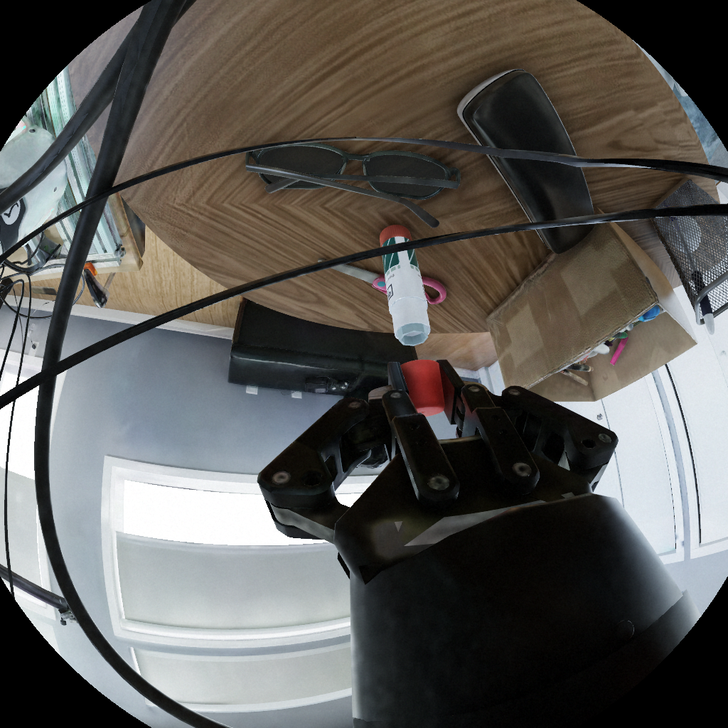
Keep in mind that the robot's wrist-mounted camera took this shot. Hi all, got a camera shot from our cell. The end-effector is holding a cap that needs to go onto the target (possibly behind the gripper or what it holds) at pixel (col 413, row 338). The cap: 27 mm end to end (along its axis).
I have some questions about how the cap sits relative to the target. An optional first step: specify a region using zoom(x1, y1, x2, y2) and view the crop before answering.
zoom(330, 270, 490, 430)
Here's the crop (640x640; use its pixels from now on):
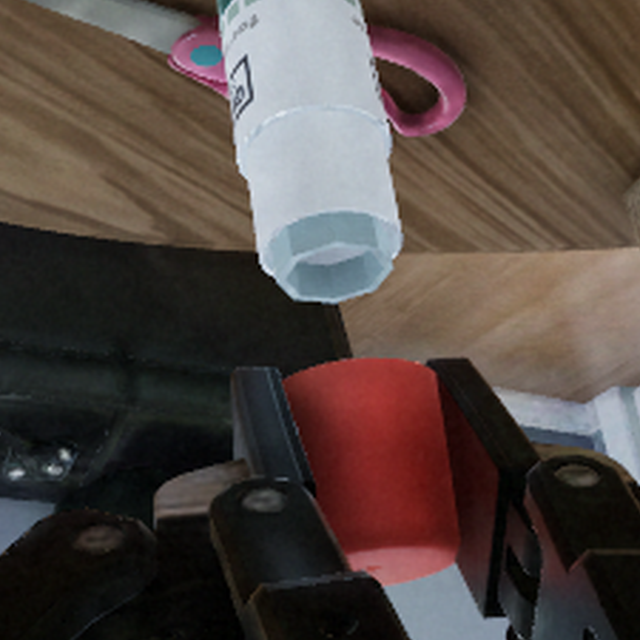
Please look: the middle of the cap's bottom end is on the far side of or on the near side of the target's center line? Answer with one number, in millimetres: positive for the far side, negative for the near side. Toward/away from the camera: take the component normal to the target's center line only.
-3.9
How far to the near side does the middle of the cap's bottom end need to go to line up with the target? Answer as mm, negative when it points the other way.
-3.9
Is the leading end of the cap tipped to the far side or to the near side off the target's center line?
Near side
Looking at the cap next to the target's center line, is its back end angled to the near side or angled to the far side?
Far side
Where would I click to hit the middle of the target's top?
[334, 274]
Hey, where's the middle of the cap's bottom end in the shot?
[351, 394]
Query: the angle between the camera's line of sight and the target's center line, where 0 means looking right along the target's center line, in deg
60
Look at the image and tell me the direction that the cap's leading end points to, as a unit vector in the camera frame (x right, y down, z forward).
[-0.05, -0.91, 0.41]
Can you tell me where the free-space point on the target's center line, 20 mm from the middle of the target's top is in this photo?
[351, 387]
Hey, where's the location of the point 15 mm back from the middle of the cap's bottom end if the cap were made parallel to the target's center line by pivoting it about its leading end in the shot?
[364, 490]
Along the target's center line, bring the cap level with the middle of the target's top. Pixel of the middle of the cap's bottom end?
[331, 262]
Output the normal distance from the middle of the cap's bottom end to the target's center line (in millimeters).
3.9
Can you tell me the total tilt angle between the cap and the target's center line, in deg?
2
